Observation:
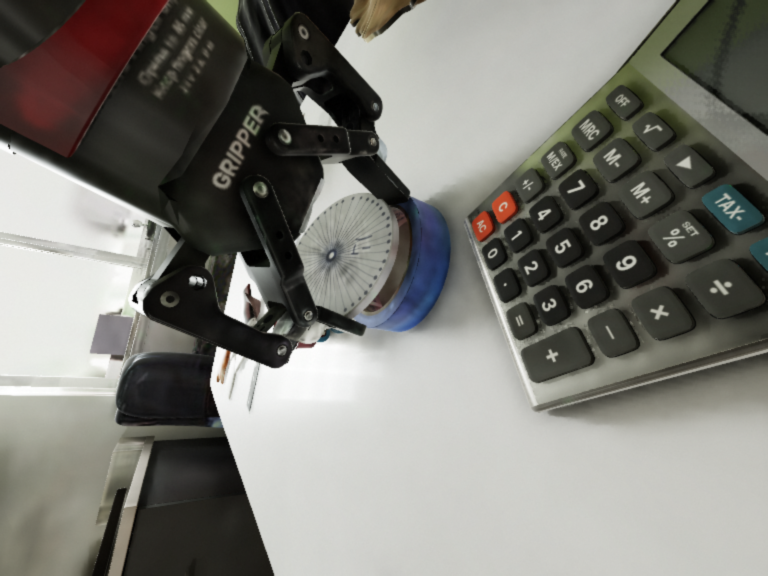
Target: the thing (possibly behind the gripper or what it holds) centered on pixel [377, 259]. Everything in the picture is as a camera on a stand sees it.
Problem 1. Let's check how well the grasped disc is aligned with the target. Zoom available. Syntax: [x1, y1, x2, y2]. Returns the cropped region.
[230, 160, 480, 410]
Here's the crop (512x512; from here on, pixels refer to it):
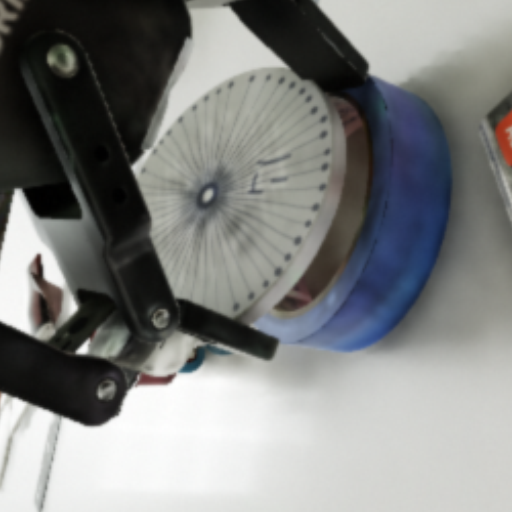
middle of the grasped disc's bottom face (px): (226, 205)
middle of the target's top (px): (301, 203)
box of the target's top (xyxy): [237, 67, 391, 343]
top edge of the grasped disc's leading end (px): (289, 78)
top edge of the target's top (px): (340, 65)
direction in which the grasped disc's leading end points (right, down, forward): [0.59, 0.37, 0.72]
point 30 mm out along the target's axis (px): (223, 180)
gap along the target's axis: 2.08 cm
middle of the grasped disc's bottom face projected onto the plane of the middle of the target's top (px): (277, 219)
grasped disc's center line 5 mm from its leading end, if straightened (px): (213, 201)
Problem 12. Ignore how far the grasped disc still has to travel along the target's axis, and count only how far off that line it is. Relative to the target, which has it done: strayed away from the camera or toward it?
away
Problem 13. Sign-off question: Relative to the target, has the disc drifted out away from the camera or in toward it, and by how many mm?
Out away from the camera, 14.2 mm
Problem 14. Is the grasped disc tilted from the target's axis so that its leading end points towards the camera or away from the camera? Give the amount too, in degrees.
away, 14.9°
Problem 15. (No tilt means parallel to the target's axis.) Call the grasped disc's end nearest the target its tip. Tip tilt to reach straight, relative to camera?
14.9° toward the camera.
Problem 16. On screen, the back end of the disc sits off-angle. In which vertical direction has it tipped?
Up
